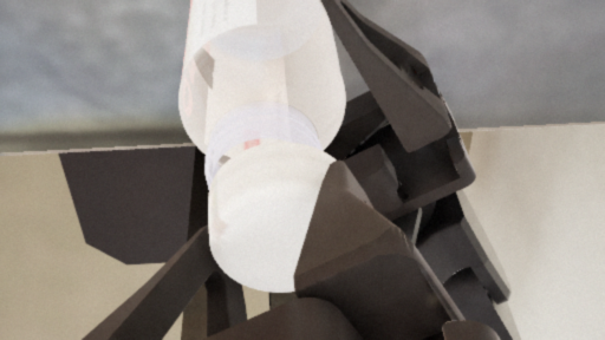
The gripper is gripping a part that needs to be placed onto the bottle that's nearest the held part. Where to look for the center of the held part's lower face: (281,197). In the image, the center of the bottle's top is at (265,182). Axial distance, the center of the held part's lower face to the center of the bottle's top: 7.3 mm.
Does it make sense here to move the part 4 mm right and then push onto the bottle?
Not yet. That move goes the wrong way. Shift the part 4 mm left. Then push it straight on.
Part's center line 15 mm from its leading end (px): (283,233)
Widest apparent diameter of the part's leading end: 144 px
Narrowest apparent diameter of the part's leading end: 108 px
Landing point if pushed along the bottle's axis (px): (280,181)
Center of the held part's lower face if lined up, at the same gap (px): (266,198)
